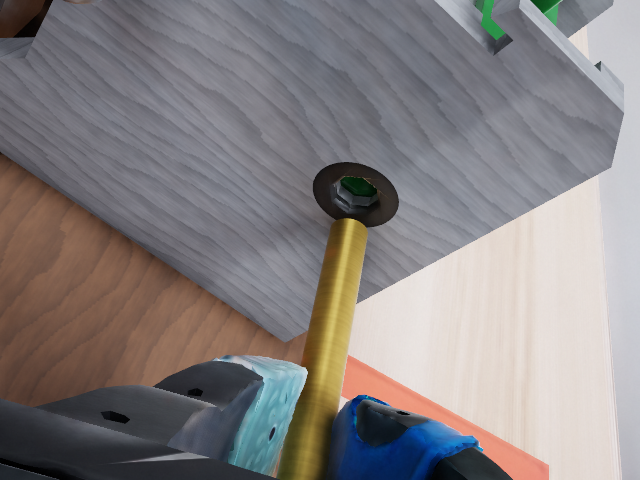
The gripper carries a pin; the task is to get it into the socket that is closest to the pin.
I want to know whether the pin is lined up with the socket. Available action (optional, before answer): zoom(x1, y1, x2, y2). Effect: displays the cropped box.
zoom(150, 130, 420, 400)
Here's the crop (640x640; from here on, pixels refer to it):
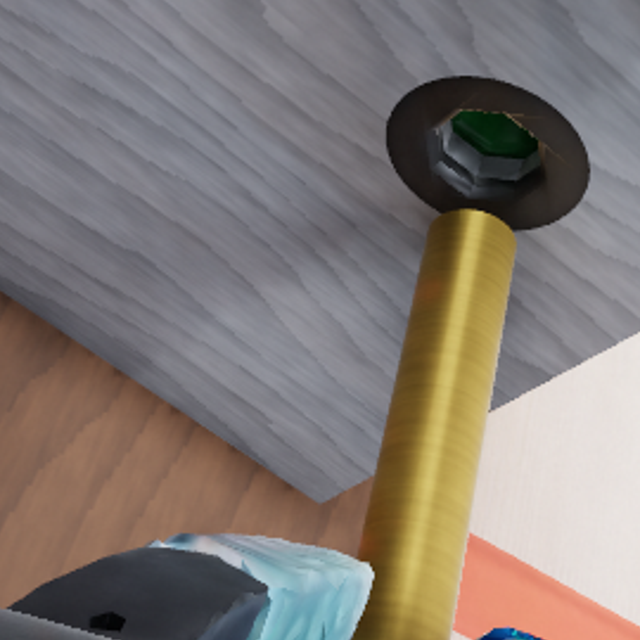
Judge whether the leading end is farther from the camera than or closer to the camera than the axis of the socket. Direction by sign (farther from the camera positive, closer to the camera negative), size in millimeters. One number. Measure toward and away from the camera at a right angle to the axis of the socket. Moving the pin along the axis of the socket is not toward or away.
7.9
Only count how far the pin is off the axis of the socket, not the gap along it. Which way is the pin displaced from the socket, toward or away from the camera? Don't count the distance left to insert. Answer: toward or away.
away
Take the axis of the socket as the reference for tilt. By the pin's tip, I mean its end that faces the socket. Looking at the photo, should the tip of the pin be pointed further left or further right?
It should be pointed further right.
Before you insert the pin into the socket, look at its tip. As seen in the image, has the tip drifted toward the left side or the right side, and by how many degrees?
The left side, 7.4 degrees
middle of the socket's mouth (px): (487, 156)
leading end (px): (472, 235)
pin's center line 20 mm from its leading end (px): (437, 417)
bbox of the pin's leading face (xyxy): [427, 204, 517, 266]
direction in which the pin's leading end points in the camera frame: [0.17, -0.74, 0.65]
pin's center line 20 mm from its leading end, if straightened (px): (406, 409)
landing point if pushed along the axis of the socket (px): (478, 218)
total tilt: 7.4°
